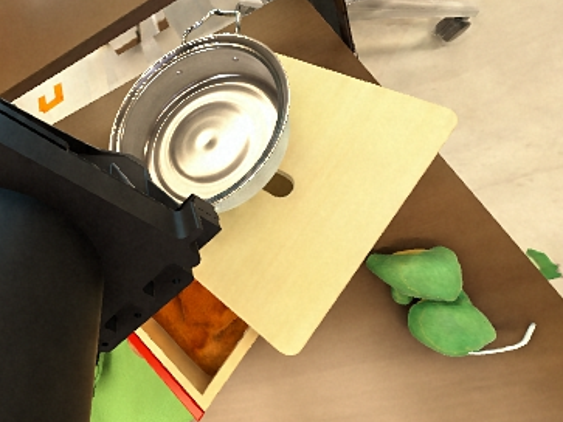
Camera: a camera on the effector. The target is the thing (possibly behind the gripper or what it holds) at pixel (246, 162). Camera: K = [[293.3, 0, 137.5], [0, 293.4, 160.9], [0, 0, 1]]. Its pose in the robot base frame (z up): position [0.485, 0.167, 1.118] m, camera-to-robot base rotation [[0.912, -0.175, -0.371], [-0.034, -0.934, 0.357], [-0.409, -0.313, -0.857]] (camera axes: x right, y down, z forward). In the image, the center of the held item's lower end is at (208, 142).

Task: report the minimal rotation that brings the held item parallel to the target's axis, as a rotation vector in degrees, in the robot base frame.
[6, 13, 0]
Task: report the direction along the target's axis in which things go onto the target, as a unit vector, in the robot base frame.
[0.00, 0.00, -1.00]
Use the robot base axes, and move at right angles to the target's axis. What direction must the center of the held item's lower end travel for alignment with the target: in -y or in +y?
-y
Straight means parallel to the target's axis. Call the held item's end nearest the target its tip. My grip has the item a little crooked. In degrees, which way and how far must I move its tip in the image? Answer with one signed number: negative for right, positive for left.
11.3°
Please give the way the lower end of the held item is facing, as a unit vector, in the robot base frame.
[0.23, -0.11, -0.97]
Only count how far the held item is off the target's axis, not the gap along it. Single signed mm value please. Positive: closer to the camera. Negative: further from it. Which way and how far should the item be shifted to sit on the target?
11
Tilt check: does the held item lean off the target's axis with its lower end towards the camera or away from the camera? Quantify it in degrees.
9.3 deg towards
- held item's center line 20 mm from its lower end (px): (191, 126)
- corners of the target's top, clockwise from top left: (217, 33), (467, 112), (292, 363), (100, 195)
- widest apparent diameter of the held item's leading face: 152 px
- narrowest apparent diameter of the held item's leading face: 121 px
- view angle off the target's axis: 18.7 deg
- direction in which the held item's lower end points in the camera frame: [0.61, 0.37, 0.71]
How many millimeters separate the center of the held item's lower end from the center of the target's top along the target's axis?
Unclear at this size: roughly 12 to 33 mm. A closer look would help.
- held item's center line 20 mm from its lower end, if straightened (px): (200, 127)
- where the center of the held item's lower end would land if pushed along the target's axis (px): (216, 156)
